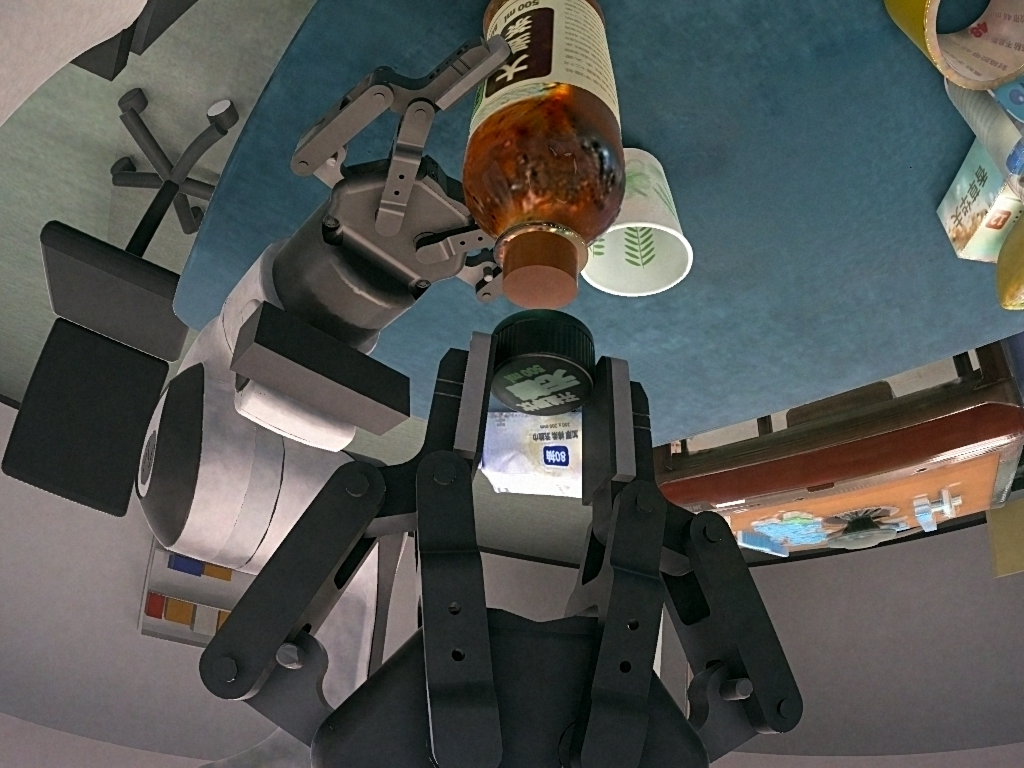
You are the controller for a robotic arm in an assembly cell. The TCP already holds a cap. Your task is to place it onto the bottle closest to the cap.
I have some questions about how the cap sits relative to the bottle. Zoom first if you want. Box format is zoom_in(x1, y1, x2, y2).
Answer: zoom_in(460, 180, 680, 400)
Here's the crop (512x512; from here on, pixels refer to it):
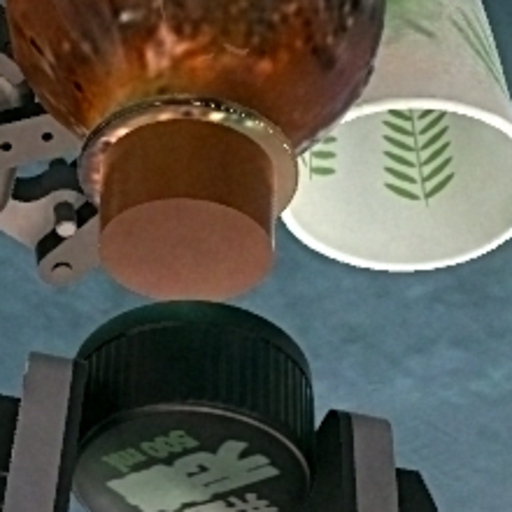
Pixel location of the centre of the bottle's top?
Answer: (185,254)
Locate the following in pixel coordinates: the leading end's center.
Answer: (191,382)
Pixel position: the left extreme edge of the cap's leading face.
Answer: (71,376)
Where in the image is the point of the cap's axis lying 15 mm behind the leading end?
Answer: (187,477)
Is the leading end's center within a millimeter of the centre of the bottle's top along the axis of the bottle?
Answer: no
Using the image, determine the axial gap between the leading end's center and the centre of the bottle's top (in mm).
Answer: 24.5 mm
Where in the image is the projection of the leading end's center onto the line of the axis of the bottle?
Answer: (175,403)
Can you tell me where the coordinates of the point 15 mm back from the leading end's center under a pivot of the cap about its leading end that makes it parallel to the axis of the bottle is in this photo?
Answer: (185,488)
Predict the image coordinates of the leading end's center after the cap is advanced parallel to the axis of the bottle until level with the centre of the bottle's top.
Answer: (200,230)
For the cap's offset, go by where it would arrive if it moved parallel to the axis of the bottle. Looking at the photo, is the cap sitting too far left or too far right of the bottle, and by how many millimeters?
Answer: Too far right, 2.0 mm
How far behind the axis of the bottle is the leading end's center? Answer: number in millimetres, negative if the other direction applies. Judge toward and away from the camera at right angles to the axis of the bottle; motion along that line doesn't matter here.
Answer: -5.7
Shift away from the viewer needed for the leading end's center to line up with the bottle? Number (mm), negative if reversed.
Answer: 5.7
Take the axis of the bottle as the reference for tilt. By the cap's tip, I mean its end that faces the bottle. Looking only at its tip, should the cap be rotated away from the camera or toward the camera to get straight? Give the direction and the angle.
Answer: Toward the camera, 10°
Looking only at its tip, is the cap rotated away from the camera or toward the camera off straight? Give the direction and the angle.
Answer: Away from the camera, 10°
